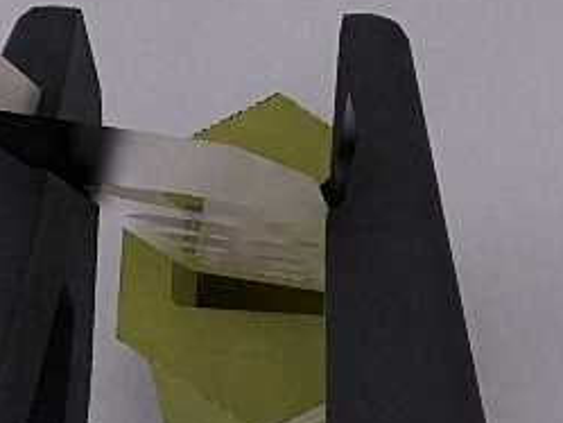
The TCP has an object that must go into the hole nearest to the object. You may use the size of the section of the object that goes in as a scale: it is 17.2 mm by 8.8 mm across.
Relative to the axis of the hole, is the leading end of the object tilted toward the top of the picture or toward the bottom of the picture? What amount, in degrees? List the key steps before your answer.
Leading end at (287, 241)
50 mm back along its center line: (250, 169)
If it were straight, that would be at (256, 162)
The difference has a component of 7.0 px toward the bottom of the picture
At about 14.39 px/mm, that's 7.0 / 14.39 = 0.5 mm
Its tail end leans asin(0.5 / 50) = 1° that way, so its leading end points toward the top of the picture
Final answer: up, 1°
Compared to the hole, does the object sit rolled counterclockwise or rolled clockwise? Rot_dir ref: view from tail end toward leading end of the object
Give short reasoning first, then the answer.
Across its leading end, its midline runs from (192, 226) to (382, 256)
Matched to the hole, that would run from (191, 235) to (383, 246)
So it's rolled about 6° clockwise
Final answer: clockwise
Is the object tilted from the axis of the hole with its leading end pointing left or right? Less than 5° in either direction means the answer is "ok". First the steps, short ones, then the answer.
Leading end at (287, 241)
50 mm back along its center line: (250, 169)
If it were straight, that would be at (256, 162)
The difference has a component of 6.5 px left
At about 14.53 px/mm, that's 6.5 / 14.53 = 0.4 mm
Its tail end leans asin(0.4 / 50) = 0° that way
Final answer: ok
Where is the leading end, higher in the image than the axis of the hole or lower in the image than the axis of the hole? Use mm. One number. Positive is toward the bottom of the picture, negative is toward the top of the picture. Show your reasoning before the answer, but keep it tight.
Leading end at (287, 241), hole at (269, 260)
Gap along the axis ≈ 8.4 mm
Pushed straight in, it lands at (290, 251)
Its miss has a component of 9.2 px toward the top of the picture
Scale that way ≈ 10.78 px/mm
Offset = 9.2 / 10.78 = 0.9 mm
Final answer: -0.9
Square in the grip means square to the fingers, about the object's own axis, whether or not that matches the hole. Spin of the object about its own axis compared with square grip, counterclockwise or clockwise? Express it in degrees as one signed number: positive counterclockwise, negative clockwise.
-6
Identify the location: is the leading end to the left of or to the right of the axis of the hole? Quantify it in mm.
right, 2.0 mm
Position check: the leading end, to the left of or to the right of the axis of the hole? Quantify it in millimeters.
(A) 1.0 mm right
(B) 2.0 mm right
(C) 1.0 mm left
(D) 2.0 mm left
B
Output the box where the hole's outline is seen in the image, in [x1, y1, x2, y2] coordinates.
[169, 203, 368, 318]
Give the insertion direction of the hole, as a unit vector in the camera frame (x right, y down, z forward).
[0.13, 0.19, 0.97]
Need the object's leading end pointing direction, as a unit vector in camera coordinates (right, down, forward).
[0.14, 0.18, 0.97]
